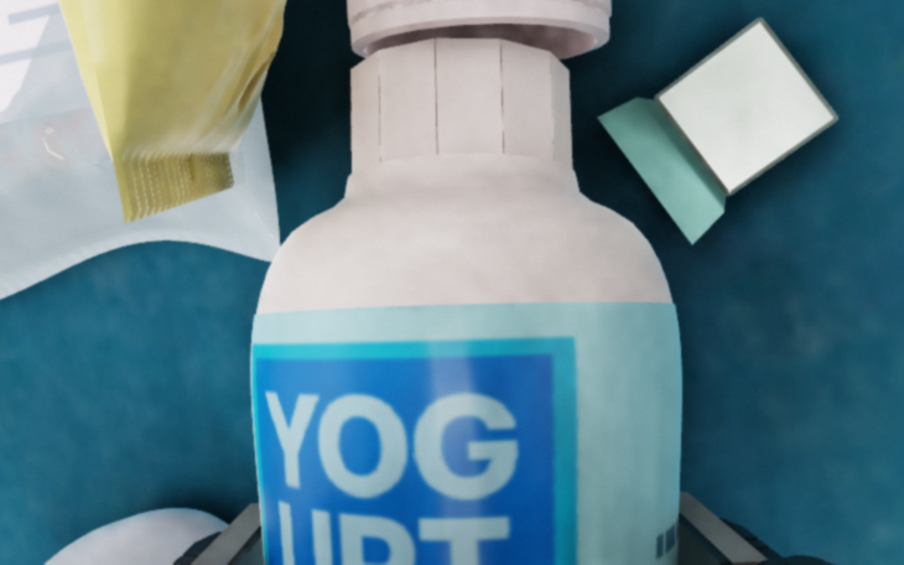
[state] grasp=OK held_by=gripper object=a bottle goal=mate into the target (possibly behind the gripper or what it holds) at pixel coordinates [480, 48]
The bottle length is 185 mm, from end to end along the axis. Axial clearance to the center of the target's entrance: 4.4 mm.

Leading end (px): [459, 79]
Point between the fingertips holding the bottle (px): [471, 556]
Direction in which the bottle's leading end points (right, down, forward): [-0.03, -1.00, 0.09]
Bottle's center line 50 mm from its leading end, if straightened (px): [470, 374]
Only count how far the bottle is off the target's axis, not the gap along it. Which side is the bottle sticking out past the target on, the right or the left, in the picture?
left
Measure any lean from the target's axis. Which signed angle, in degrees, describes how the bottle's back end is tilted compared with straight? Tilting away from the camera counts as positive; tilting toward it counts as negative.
-11°
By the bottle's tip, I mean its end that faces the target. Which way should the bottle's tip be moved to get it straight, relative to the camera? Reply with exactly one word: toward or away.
toward
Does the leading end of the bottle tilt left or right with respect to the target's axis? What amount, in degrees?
Right, 1°
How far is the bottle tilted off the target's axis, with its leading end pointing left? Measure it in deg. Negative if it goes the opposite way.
-1
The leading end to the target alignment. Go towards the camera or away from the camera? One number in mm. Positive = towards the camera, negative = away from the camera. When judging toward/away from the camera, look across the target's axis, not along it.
2.5
